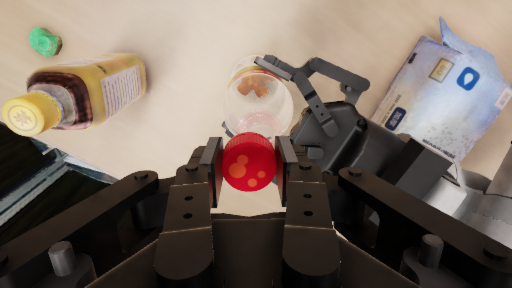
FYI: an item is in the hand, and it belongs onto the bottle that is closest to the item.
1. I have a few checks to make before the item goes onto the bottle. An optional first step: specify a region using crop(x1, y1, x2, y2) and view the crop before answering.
crop(190, 80, 300, 190)
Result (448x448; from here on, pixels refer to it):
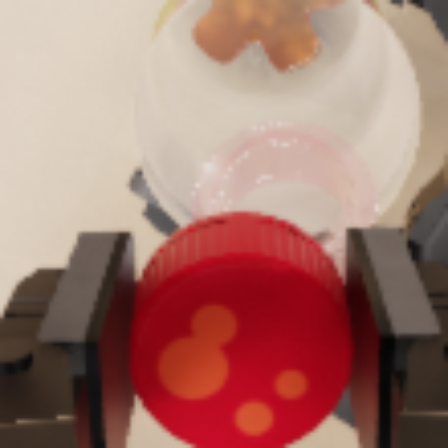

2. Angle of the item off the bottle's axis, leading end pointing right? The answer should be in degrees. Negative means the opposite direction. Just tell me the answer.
0.0

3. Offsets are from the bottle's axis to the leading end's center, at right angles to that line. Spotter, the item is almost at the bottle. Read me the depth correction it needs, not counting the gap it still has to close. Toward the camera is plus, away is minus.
-4 mm

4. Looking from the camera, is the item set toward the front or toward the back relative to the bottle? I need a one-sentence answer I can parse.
It is set toward the front.
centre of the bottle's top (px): (287, 243)
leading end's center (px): (240, 310)
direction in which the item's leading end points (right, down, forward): [-0.04, -0.37, 0.93]
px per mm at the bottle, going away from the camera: 5.6
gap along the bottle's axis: 33 mm
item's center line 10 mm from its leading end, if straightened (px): (241, 343)
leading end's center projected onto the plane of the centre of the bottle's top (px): (237, 226)
